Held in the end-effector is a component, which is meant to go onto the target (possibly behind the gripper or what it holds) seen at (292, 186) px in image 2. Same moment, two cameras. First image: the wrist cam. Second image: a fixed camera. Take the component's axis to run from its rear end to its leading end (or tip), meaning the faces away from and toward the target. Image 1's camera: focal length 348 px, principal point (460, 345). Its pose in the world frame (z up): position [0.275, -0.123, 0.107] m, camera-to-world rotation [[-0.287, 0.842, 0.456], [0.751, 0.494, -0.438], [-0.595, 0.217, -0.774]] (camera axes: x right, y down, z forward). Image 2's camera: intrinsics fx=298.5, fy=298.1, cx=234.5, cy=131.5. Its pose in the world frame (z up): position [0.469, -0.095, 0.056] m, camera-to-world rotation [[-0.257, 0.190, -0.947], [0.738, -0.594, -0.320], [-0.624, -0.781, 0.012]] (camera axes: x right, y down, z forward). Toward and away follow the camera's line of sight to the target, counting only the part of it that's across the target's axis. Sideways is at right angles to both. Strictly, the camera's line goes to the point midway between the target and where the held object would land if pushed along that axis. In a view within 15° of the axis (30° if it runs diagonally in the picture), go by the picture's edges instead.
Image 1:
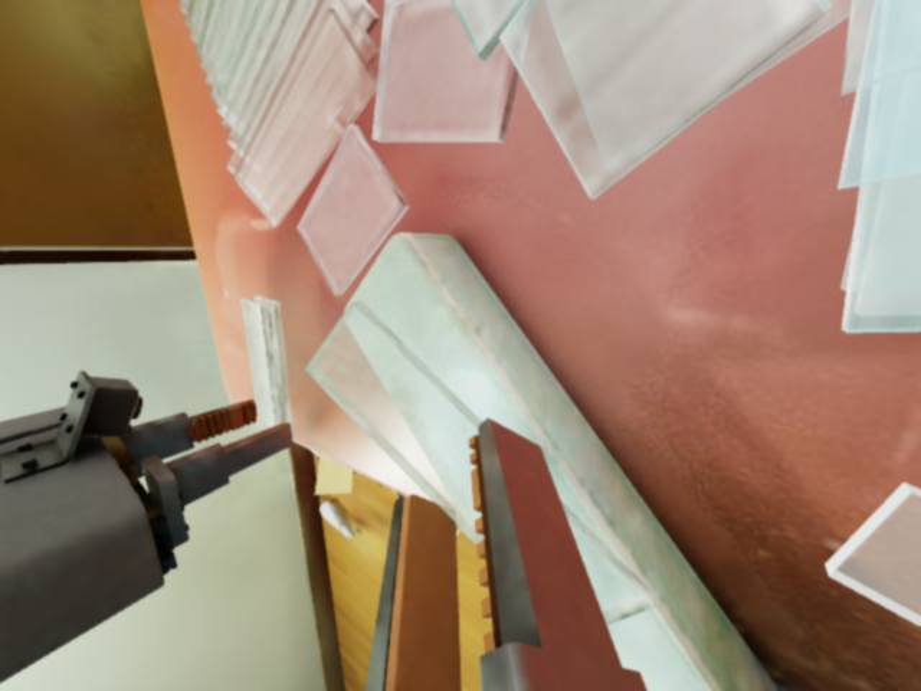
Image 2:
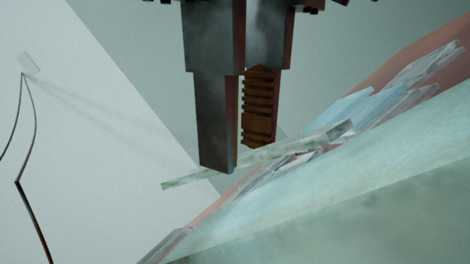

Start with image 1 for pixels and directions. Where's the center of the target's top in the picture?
(524, 529)
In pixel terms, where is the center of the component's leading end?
(468, 468)
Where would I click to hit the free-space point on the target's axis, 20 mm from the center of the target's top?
(488, 579)
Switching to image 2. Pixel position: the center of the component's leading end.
(243, 163)
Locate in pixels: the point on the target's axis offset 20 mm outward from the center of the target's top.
(259, 145)
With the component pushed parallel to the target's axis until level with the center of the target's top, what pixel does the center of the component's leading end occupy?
(265, 190)
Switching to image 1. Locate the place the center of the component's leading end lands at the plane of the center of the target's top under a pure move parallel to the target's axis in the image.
(500, 441)
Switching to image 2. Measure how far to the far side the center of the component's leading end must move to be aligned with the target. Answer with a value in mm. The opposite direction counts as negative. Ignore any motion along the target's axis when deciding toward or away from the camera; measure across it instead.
-25.5
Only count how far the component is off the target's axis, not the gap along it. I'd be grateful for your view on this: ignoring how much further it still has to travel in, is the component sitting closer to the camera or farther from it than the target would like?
farther
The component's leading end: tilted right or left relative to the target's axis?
left
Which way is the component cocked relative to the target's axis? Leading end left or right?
left
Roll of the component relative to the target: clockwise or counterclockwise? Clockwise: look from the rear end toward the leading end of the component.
counterclockwise
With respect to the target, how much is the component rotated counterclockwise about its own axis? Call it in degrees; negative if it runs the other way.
+6
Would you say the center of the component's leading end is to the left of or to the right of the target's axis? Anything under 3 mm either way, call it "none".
left
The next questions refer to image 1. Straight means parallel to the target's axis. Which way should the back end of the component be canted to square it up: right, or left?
It should be canted left.
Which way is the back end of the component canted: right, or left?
It's canted right.
